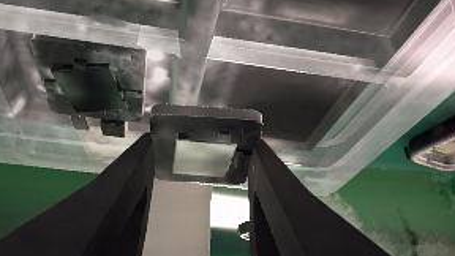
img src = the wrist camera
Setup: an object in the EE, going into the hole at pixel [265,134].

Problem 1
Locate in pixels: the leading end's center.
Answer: (203,143)

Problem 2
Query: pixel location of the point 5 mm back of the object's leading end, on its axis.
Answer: (202,159)

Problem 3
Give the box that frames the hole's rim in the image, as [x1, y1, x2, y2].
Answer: [179, 60, 391, 181]

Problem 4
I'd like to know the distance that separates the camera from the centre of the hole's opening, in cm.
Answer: 11.9 cm

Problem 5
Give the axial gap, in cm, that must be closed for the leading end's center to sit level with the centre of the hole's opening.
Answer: 0.40 cm

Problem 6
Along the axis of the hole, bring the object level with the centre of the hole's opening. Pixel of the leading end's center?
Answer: (204,131)

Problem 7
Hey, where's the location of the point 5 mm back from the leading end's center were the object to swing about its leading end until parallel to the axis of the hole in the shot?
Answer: (202,160)

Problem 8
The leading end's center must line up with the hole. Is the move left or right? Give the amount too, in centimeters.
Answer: 1.83 cm right

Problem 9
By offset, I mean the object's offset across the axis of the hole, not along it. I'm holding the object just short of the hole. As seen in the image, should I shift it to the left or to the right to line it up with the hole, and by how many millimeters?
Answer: To the right, 18.3 mm

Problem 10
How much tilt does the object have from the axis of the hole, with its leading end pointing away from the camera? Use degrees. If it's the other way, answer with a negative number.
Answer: 3.8

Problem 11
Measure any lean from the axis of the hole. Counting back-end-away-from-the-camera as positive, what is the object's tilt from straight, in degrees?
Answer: -3.8 degrees

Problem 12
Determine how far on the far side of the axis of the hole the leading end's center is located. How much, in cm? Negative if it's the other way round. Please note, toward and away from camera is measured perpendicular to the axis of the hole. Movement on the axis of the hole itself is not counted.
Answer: -0.14

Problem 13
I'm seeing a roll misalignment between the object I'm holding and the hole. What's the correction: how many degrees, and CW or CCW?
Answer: 5.9° CW

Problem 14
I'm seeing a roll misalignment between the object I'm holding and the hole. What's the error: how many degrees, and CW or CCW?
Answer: 5.9° CCW

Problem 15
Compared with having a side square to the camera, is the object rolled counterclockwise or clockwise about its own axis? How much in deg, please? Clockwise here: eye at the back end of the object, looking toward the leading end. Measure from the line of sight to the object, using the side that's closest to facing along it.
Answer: 1.4 degrees clockwise
